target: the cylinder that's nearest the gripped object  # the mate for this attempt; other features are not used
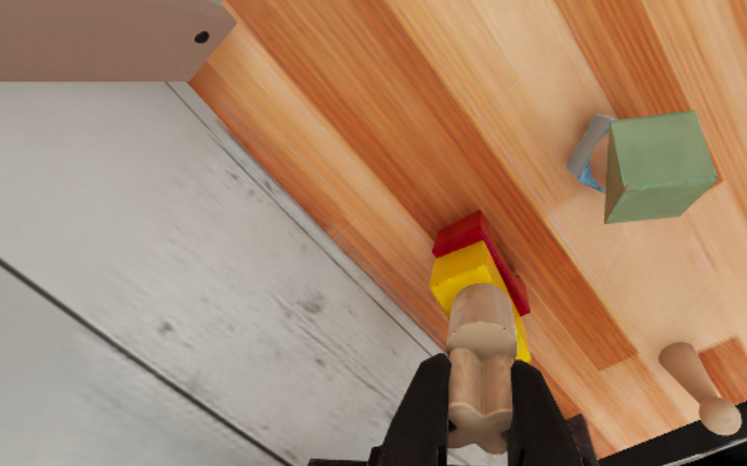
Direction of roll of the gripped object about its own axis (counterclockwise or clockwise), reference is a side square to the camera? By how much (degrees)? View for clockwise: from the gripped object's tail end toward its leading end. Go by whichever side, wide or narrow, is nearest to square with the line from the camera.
11° clockwise
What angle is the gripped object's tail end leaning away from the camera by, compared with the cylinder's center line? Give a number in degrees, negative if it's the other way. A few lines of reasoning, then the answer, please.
Leading end at (477, 374)
20 mm back along its center line: (478, 418)
If it were straight, that would be at (477, 415)
The difference has a component of 3.2 px away from the camera
At about 1.95 px/mm, that's 3.2 / 1.95 = 1.6 mm
Its tail end leans asin(1.6 / 20) = 5° that way, so its leading end points toward the camera
=> 5
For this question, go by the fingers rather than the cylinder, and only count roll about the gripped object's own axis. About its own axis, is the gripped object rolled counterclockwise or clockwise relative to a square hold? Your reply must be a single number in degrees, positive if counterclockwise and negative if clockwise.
-8
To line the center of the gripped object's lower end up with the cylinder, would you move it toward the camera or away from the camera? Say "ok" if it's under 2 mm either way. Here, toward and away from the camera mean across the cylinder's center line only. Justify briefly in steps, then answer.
Leading end at (477, 374), cylinder at (481, 351)
Gap along the axis ≈ 1.5 mm
Pushed straight on, it lands at (477, 371)
Its miss has a component of 20.2 px away from the camera
Scale that way ≈ 1.9 px/mm
Offset = 20.2 / 1.9 = 10.6 mm
=> toward
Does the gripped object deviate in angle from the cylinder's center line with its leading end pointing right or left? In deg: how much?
1° left
